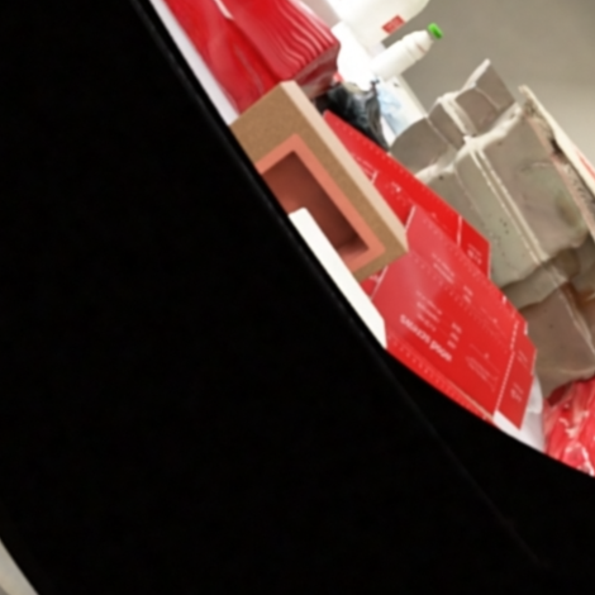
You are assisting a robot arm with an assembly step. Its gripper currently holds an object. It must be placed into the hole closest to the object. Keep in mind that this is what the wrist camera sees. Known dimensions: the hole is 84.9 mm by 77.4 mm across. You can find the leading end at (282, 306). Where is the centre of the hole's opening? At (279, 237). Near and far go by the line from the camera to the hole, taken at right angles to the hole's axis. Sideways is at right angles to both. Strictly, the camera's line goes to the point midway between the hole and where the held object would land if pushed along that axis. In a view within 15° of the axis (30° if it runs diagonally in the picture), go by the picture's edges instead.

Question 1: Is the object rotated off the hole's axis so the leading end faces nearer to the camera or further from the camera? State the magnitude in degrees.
13° further
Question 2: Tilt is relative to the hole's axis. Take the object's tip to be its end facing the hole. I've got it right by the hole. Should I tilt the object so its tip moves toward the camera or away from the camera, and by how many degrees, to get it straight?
Tip toward the camera, 13°
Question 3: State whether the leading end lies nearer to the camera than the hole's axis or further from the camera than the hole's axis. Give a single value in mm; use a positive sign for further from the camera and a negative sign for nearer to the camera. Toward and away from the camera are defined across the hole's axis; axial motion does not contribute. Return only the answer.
16.6
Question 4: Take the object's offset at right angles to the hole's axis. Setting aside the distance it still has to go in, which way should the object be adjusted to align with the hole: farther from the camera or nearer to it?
Nearer
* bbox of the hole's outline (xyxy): [194, 149, 370, 313]
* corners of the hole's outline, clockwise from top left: (194, 225), (293, 149), (370, 248), (267, 313)
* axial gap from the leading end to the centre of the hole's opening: 45.8 mm
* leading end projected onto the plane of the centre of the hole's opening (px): (296, 271)
